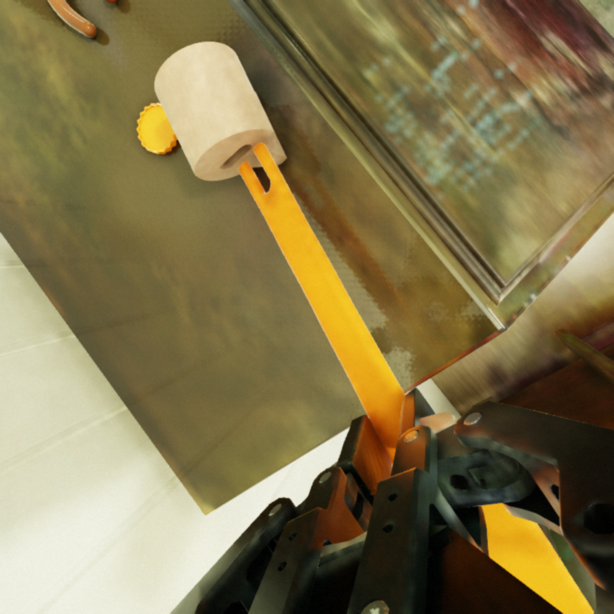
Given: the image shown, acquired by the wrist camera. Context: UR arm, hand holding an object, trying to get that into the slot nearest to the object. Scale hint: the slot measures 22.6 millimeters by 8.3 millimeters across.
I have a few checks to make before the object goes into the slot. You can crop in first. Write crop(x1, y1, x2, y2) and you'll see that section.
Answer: crop(120, 60, 340, 280)
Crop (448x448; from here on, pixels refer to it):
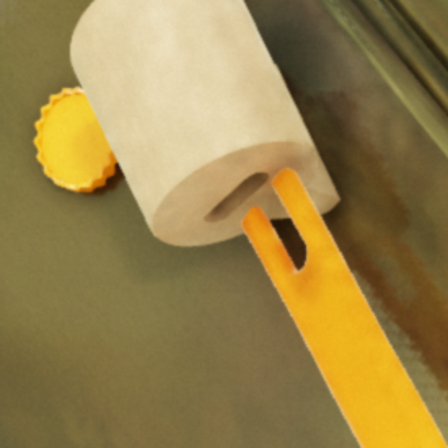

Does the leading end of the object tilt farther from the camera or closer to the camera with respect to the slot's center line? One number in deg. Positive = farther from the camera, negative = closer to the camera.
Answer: 15

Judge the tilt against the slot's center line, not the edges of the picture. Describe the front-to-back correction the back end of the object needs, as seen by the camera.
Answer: Leaning away from the camera

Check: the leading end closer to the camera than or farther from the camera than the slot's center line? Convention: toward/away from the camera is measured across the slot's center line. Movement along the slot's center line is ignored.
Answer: Closer

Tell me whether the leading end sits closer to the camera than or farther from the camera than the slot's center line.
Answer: Closer

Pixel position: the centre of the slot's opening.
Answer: (236, 198)

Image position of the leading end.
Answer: (266, 195)

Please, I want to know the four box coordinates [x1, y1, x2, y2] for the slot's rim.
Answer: [204, 172, 268, 222]

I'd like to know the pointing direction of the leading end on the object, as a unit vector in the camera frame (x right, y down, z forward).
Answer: [-0.45, -0.85, 0.25]

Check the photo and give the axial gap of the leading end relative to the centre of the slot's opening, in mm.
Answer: 3.5 mm

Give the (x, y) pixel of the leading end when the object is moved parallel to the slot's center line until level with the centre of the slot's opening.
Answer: (260, 182)
